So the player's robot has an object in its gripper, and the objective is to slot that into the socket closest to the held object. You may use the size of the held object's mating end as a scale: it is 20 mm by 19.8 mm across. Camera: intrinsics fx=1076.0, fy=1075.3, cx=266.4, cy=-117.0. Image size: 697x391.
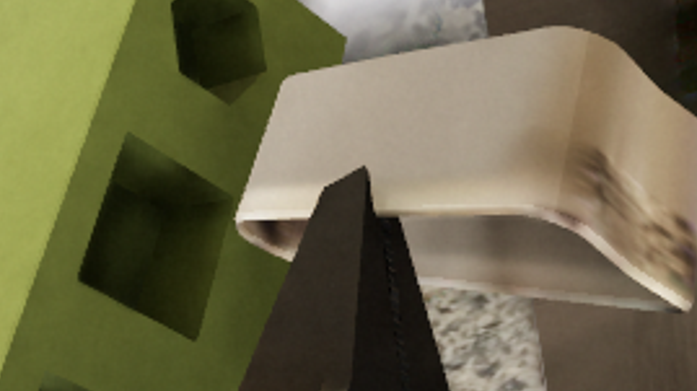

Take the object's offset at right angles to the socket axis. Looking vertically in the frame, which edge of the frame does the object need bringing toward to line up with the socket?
The bottom edge
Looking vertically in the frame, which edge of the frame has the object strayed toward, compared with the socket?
The top edge
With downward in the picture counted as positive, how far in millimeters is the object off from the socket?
-5.1 mm
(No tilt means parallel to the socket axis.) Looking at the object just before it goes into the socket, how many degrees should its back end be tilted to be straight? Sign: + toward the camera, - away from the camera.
-6°
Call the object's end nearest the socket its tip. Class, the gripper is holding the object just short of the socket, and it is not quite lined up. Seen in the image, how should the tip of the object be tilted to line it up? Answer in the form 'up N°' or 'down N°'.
down 7°
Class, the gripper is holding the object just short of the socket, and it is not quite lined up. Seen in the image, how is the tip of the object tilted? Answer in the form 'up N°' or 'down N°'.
up 7°
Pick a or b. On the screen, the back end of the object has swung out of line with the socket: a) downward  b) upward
a
